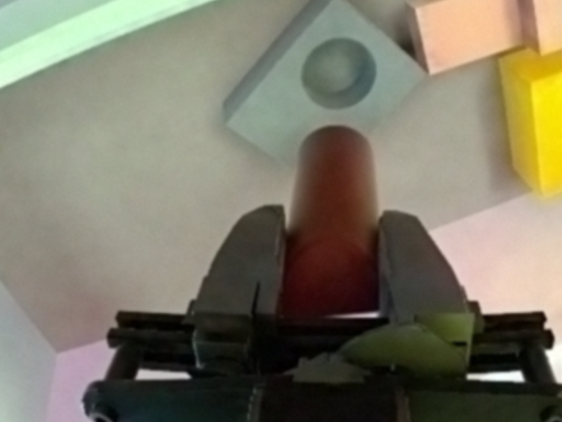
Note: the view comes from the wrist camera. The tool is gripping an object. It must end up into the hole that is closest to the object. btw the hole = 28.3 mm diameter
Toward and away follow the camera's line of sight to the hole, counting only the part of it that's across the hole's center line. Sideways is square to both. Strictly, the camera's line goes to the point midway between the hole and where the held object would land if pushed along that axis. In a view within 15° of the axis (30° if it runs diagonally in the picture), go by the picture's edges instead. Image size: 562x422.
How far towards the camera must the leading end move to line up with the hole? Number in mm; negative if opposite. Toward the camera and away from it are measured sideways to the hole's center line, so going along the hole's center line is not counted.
16.9
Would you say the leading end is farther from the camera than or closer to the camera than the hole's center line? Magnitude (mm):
farther, 16.9 mm
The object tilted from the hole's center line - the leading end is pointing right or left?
right
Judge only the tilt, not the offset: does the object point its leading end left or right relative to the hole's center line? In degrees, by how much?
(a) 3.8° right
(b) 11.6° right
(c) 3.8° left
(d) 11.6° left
b
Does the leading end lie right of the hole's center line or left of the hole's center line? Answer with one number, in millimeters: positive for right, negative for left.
-14.9
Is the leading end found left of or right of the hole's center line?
left
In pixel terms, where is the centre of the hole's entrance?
(339, 74)
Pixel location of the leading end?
(335, 159)
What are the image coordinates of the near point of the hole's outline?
(323, 42)
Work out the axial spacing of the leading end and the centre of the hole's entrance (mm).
24.4 mm
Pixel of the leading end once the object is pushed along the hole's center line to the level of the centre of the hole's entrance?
(322, 128)
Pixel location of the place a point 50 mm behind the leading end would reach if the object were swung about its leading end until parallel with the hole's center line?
(374, 245)
